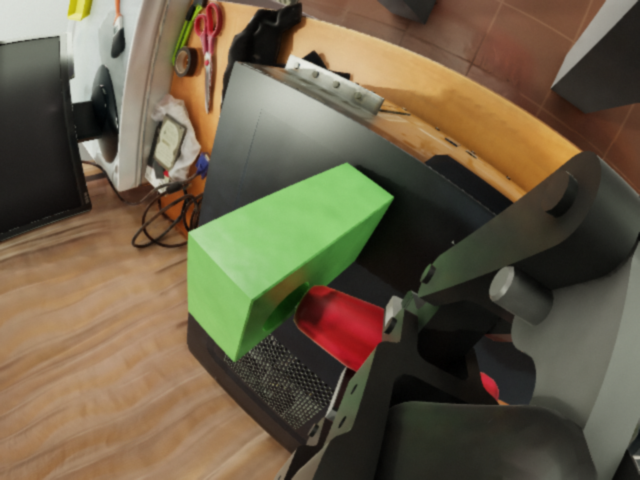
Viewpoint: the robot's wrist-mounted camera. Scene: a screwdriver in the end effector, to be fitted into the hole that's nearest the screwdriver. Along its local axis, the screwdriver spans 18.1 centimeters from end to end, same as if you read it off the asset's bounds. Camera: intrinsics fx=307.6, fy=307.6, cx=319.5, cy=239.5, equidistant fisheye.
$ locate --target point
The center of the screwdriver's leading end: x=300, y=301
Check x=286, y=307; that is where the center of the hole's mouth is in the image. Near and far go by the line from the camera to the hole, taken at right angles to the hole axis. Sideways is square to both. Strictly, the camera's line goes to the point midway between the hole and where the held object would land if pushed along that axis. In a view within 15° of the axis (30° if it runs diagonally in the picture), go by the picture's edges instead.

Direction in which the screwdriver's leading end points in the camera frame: [-0.86, -0.49, 0.13]
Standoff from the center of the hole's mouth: 2.9 mm
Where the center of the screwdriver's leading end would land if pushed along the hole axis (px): x=295, y=296
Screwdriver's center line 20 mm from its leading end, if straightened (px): x=336, y=333
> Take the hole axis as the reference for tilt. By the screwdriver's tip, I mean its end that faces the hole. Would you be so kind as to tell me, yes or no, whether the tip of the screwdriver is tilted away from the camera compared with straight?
No
